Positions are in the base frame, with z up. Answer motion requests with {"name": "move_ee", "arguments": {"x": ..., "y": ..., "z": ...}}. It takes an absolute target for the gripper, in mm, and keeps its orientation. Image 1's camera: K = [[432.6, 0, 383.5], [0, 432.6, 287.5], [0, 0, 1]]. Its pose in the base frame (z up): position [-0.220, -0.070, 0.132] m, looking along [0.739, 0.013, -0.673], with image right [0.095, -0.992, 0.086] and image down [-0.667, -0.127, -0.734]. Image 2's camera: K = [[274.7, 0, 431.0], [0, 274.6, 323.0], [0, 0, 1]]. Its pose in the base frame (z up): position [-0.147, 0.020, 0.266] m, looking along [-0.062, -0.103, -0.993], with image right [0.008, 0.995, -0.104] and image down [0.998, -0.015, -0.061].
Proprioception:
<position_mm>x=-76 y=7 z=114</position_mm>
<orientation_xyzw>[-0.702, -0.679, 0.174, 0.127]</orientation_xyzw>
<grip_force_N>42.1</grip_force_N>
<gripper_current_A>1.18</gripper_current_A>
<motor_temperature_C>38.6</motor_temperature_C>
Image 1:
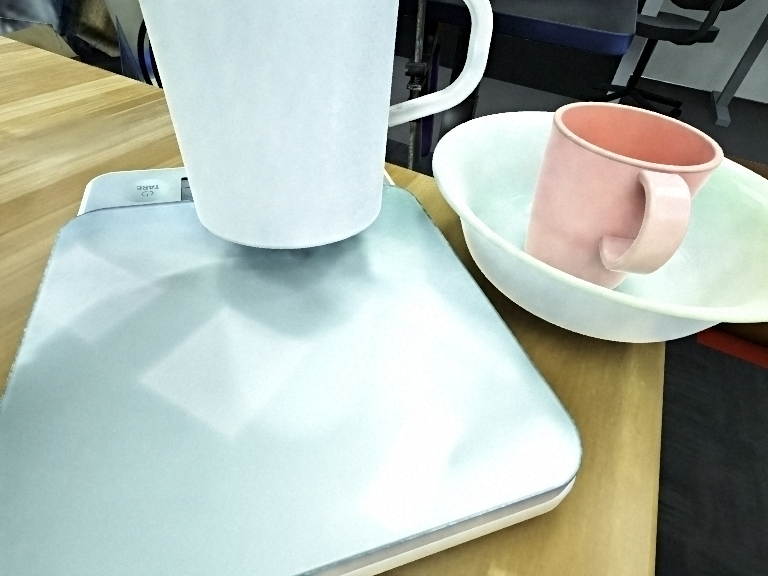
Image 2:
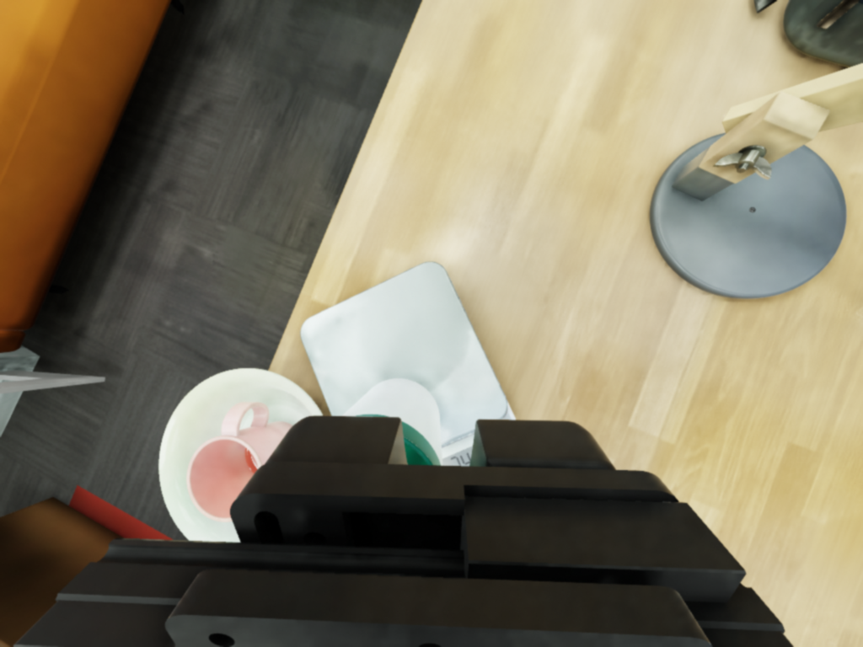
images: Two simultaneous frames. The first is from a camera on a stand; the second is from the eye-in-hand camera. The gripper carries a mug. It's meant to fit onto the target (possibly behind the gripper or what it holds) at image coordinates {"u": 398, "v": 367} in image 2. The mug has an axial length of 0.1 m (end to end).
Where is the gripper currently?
x=-76 y=7 z=114
